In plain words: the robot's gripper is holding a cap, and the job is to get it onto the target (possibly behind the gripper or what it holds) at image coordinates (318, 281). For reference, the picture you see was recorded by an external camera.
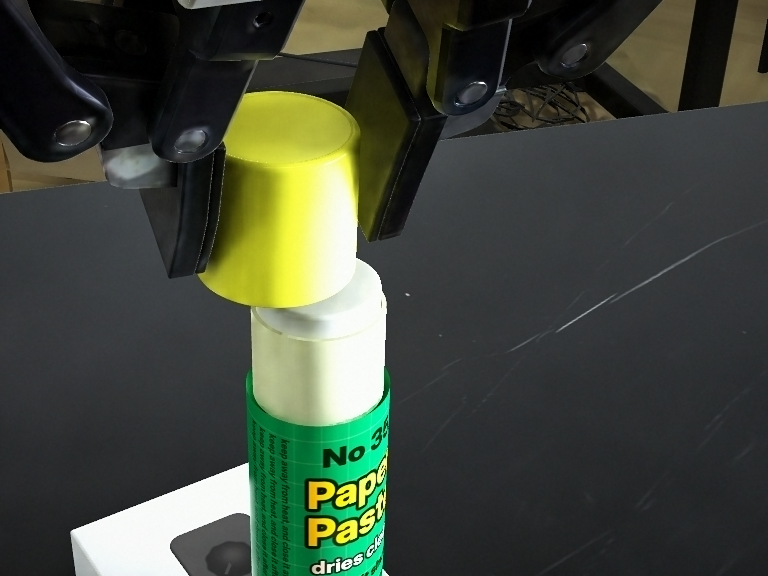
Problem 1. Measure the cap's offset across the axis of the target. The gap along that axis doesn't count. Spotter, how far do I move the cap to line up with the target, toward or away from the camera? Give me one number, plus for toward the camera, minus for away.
-6.0 mm

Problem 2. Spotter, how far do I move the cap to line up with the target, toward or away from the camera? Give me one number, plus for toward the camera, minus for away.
-6.0 mm

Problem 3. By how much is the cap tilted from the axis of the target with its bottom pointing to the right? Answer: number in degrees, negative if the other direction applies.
-1

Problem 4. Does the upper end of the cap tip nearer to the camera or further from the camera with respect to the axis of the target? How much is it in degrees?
1 degree nearer

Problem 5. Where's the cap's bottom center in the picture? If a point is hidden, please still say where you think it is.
(275, 262)

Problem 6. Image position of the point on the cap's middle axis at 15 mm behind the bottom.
(276, 194)

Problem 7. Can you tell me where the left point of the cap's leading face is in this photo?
(195, 261)

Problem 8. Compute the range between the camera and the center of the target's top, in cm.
26.7 cm

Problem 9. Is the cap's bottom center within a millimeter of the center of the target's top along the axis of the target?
no

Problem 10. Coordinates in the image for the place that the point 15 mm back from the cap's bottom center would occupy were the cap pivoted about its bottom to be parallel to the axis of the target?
(274, 193)

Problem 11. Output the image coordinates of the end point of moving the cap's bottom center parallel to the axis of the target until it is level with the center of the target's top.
(276, 298)
